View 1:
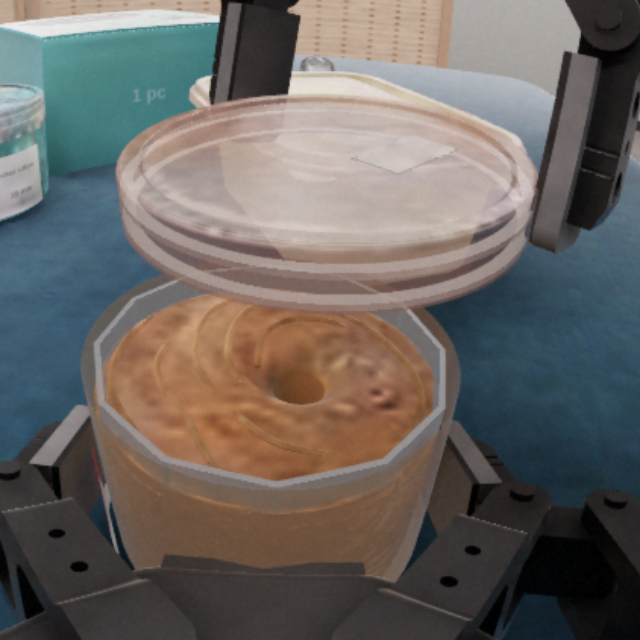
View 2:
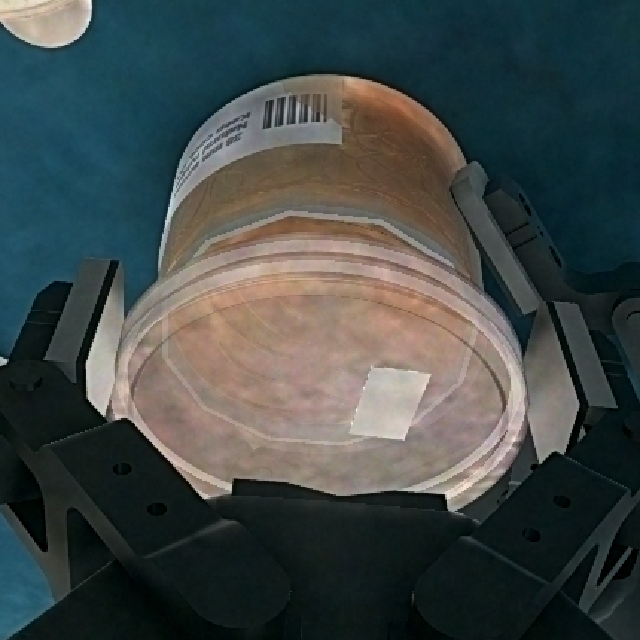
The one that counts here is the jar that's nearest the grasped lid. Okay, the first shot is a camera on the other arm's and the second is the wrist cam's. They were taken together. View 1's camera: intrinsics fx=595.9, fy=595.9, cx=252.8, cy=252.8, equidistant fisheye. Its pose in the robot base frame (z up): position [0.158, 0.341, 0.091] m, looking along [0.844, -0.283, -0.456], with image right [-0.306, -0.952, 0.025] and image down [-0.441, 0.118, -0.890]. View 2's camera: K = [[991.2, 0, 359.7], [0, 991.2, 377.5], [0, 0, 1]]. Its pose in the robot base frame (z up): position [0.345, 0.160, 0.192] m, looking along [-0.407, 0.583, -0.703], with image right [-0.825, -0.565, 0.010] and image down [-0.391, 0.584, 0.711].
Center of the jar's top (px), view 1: (271, 349)
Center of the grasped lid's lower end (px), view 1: (327, 196)
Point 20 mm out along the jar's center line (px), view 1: (275, 269)
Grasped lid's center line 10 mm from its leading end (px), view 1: (328, 152)
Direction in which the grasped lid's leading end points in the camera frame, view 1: [0.03, 0.87, 0.49]
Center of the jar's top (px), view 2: (318, 341)
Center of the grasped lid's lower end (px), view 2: (320, 387)
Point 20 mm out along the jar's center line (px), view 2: (317, 400)
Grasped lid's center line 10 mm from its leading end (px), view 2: (318, 424)
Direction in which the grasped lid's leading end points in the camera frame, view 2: [0.00, -0.76, 0.66]
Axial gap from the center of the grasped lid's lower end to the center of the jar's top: 31.5 mm
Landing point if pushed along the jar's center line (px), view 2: (322, 291)
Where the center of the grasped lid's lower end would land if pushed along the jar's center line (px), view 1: (316, 319)

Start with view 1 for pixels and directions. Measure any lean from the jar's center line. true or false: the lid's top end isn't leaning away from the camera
true

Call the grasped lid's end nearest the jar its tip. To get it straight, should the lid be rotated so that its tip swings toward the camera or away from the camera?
Toward the camera

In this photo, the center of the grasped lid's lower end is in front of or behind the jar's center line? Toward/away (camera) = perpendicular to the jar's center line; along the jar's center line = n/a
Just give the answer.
Behind

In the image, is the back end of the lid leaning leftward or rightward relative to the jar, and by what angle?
Leftward, 3°

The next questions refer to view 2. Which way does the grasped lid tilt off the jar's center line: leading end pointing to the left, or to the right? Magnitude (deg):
1 degree right
